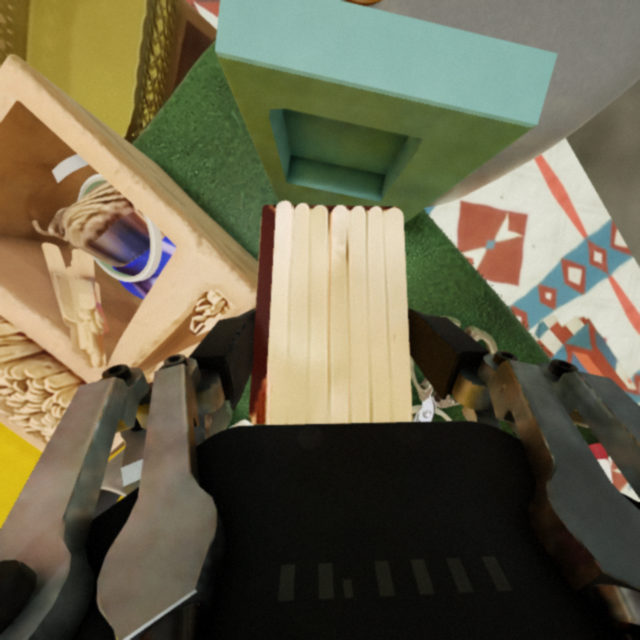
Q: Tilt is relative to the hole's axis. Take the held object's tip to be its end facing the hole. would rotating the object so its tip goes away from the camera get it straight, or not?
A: no

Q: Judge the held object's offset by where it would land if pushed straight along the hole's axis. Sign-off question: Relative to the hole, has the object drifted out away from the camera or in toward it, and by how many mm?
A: Out away from the camera, 3.6 mm

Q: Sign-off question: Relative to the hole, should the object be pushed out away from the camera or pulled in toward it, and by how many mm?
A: In toward the camera, 3.6 mm

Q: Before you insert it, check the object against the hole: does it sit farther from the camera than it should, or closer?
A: Farther

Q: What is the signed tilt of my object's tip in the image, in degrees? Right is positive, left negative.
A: -10°

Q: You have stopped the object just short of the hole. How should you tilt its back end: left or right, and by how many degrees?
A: Left, 10°

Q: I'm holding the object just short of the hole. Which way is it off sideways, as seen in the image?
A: Right.

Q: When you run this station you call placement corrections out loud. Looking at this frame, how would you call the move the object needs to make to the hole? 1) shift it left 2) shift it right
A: 1
